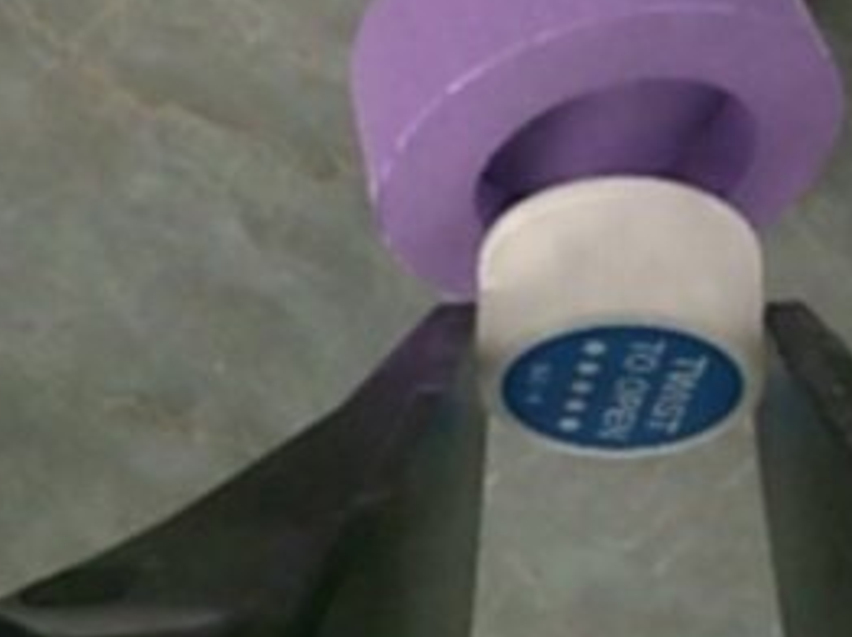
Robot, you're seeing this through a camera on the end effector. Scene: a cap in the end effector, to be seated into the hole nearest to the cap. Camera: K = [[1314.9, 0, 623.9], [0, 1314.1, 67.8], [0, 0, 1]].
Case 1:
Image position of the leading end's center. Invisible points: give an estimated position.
(620, 265)

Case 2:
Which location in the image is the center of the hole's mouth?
(618, 175)

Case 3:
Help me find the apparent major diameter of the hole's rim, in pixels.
295 px

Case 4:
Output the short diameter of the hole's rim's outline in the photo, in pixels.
164 px

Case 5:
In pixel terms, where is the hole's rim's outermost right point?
(757, 129)

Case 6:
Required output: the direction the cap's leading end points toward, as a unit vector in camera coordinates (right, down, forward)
[-0.02, -0.72, 0.69]

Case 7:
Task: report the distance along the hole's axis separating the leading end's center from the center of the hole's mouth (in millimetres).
8.7 mm

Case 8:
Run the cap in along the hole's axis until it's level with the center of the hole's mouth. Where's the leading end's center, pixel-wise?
(599, 201)

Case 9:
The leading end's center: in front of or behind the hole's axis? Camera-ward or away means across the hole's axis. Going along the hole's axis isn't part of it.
behind

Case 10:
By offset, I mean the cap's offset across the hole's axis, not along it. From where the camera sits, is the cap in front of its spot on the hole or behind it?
behind

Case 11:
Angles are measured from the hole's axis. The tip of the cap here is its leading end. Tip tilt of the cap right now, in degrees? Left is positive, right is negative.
-14°

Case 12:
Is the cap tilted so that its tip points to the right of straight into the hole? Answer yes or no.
yes

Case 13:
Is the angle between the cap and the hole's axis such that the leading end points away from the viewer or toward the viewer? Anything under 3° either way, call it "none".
away

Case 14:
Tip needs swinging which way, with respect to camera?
Toward the camera.

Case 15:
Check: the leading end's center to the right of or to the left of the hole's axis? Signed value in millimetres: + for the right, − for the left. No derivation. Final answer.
-2.9
